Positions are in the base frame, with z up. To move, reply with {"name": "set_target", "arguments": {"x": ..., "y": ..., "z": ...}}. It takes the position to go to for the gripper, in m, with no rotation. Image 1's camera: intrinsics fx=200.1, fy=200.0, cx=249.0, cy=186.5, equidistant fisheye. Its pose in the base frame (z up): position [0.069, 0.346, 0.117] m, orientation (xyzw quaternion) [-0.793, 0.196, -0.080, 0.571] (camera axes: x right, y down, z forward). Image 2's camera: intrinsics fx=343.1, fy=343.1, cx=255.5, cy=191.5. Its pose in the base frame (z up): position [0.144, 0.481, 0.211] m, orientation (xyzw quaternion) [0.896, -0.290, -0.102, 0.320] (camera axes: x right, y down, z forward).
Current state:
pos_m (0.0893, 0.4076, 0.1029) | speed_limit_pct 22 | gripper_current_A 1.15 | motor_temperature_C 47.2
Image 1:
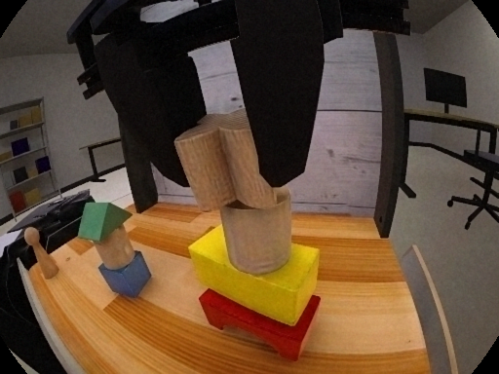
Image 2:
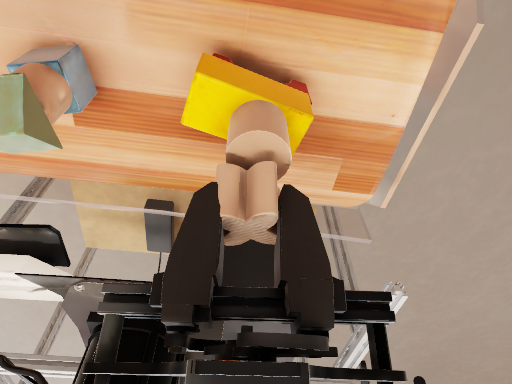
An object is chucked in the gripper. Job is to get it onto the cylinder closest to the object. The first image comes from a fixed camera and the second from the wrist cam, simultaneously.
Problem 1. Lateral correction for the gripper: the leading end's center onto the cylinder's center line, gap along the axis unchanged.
{"name": "set_target", "arguments": {"x": 0.0962, "y": 0.4112, "z": 0.1029}}
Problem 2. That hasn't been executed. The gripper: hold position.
{"name": "set_target", "arguments": {"x": 0.0893, "y": 0.4076, "z": 0.1029}}
